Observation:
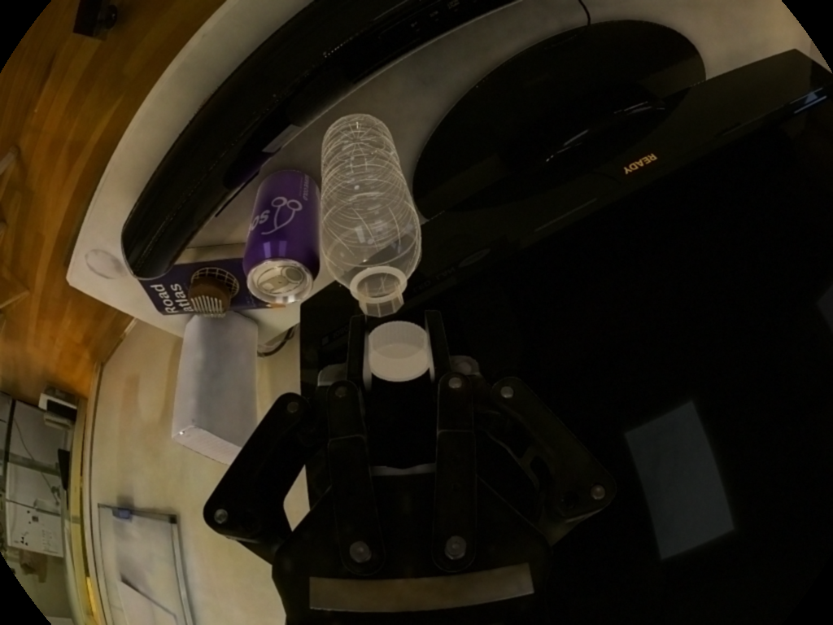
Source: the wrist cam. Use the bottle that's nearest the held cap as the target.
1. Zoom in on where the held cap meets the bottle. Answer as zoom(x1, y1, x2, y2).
zoom(340, 250, 480, 390)
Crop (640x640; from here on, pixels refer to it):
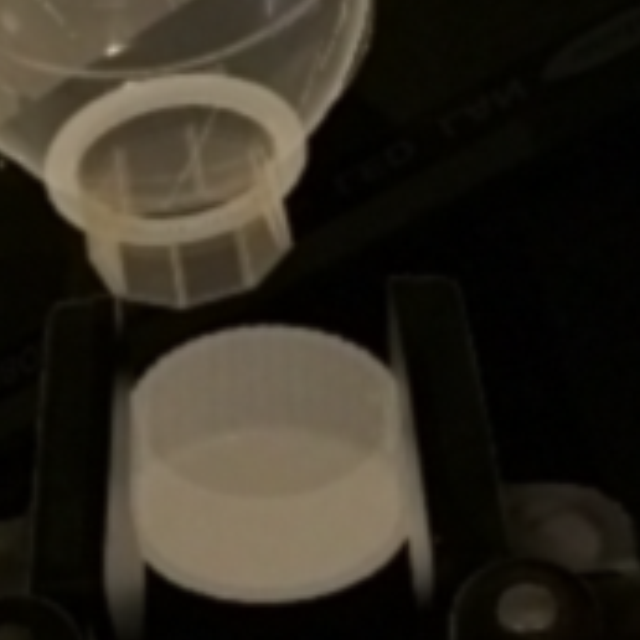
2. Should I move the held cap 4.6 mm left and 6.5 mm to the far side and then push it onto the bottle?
Not yet. Tilt the held cap's back end 7 degrees right and 14 degrees to the far side, pivoting on its leading end. Then make that move, and push it straight on.
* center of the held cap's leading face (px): (265, 422)
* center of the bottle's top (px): (192, 252)
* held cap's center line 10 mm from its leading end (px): (269, 497)
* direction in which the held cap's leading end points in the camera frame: [-0.07, -0.69, 0.72]
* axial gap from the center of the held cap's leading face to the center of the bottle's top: 26.9 mm
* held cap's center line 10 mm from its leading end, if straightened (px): (282, 508)
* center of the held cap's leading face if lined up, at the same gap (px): (228, 457)
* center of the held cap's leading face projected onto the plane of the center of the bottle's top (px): (225, 213)
